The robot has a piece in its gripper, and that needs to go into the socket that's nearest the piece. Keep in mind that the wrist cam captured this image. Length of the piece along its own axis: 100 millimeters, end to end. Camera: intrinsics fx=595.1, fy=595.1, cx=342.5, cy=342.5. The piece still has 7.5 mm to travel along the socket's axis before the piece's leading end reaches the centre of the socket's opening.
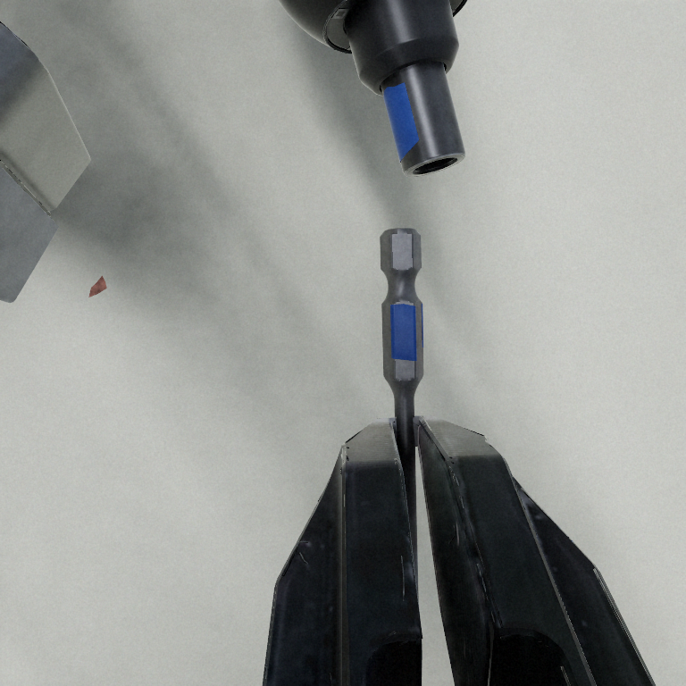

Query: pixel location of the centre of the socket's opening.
(434, 166)
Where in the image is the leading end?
(400, 229)
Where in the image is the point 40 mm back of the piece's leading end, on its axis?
(405, 456)
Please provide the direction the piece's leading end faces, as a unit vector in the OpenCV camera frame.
[-0.03, -1.00, -0.08]
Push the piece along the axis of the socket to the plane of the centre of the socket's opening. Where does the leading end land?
(389, 187)
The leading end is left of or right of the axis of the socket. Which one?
left
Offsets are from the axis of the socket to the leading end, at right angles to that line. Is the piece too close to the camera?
No.
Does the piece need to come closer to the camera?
Yes.
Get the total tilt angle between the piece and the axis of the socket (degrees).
13 degrees
